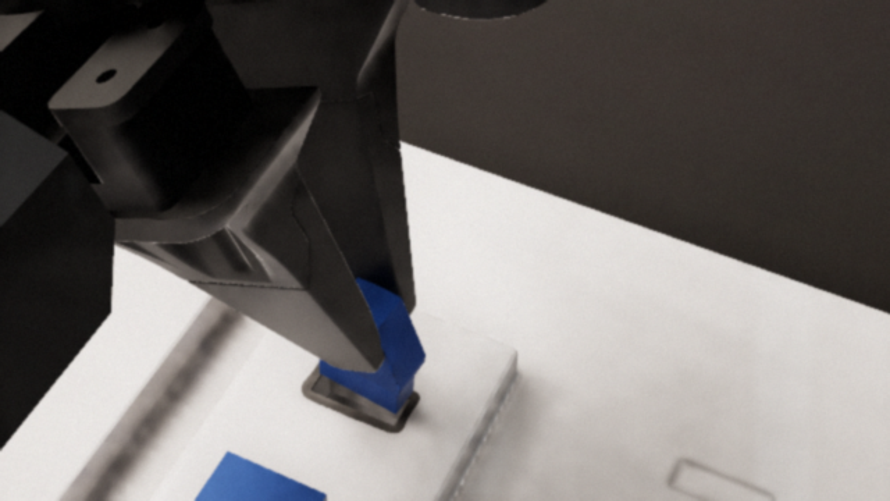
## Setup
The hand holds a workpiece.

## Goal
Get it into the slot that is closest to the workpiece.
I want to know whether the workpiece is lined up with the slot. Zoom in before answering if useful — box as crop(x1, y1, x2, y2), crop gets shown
crop(280, 310, 460, 490)
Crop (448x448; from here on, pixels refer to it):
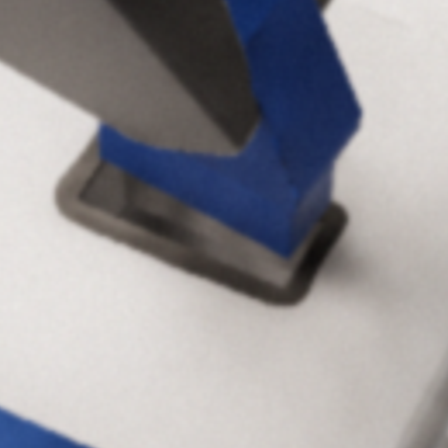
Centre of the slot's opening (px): (200, 209)
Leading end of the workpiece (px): (215, 178)
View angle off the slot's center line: 33 deg
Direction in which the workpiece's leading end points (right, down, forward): [-0.05, 0.63, 0.77]
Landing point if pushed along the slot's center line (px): (216, 194)

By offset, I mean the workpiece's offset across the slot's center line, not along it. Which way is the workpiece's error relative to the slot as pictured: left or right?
Right

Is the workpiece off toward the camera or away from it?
away

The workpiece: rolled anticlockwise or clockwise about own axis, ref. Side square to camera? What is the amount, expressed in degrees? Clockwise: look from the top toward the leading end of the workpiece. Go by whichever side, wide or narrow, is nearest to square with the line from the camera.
Clockwise, 32 deg

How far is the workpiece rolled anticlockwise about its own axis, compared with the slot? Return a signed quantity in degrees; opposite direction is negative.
-5
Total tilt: 3 deg
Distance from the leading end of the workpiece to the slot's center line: 2.0 mm
